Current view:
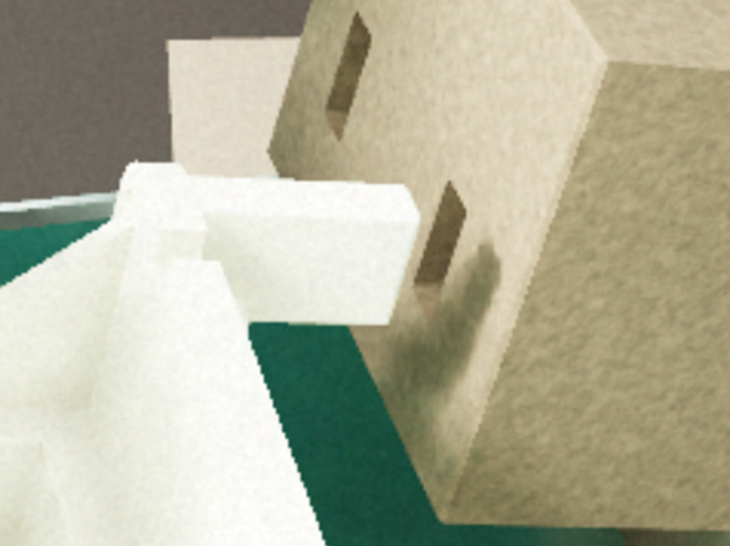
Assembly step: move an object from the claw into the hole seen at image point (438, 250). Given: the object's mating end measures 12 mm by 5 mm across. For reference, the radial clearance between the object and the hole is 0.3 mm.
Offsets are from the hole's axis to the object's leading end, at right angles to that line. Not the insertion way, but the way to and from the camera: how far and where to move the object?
14 mm farther from the camera
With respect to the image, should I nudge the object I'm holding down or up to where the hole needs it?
up
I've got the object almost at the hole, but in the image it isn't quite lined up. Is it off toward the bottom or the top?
bottom
